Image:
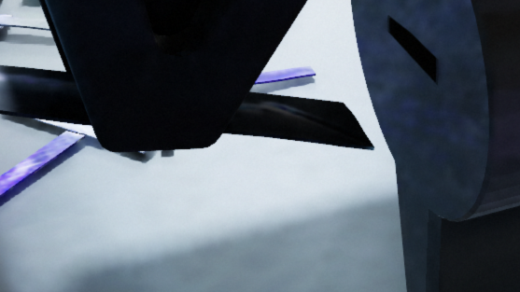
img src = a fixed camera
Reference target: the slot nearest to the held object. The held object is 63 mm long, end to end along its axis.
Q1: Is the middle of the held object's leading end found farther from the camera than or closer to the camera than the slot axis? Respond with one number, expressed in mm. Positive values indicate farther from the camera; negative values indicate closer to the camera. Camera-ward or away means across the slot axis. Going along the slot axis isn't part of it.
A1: +4

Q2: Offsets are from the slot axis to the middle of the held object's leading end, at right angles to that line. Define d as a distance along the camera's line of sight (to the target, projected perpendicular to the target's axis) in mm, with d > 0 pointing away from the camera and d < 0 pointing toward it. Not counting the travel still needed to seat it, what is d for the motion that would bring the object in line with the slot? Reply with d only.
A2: -4
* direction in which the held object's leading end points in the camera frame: [0.85, 0.11, 0.52]
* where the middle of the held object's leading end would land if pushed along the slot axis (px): [416, 111]
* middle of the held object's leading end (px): [359, 124]

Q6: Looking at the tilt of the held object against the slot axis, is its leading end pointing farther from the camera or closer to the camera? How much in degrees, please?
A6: farther, 9°

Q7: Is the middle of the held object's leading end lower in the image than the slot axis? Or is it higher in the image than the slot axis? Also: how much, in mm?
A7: lower, 9 mm

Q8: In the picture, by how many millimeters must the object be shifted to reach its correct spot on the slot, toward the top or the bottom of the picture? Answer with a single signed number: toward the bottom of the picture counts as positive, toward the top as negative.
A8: -9 mm
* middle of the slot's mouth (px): [412, 45]

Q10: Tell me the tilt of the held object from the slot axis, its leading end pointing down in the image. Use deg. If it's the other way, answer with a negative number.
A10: +17

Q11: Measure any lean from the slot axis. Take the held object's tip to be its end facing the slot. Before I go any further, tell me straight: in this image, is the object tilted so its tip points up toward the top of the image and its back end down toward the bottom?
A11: No
